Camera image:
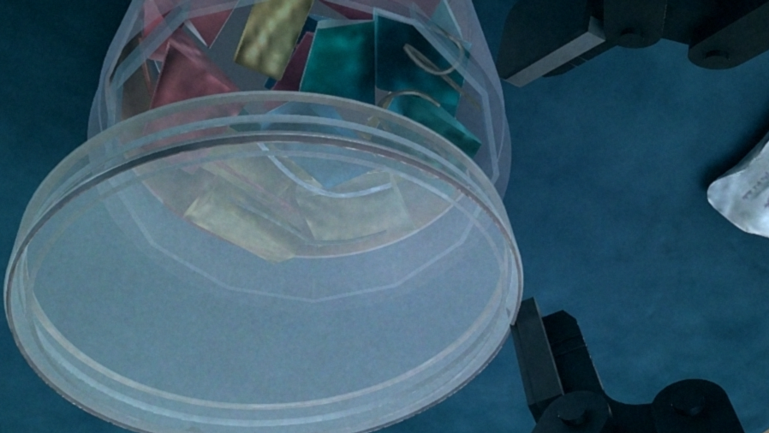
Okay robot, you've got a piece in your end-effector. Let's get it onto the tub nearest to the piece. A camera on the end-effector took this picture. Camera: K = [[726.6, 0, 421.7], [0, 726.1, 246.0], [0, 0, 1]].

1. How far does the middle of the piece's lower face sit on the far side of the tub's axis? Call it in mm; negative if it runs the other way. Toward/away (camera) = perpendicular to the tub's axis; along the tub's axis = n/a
5.8
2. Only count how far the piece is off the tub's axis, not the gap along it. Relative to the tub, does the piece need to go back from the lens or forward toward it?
Forward toward the lens, 5.8 mm.
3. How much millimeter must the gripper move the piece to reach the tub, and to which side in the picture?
4.8 mm to the right
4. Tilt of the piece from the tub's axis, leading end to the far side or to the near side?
Near side
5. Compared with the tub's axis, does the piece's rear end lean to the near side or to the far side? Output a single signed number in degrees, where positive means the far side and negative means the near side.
2.8
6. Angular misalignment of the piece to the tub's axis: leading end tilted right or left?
Left
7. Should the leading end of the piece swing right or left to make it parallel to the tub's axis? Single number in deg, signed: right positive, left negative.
4.0
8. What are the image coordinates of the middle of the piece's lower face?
(280, 284)
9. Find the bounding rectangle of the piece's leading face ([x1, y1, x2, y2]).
[17, 88, 511, 406]
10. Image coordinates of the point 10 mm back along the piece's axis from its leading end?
(281, 322)
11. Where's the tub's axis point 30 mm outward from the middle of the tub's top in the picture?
(305, 266)
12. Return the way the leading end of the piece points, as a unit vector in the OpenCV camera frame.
[-0.15, -0.74, 0.66]
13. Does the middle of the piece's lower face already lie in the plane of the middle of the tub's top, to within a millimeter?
No
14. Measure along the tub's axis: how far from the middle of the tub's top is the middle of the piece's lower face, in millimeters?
29.8 mm
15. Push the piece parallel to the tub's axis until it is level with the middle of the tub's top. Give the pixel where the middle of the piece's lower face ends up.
(286, 193)
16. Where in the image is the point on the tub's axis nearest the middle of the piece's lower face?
(305, 266)
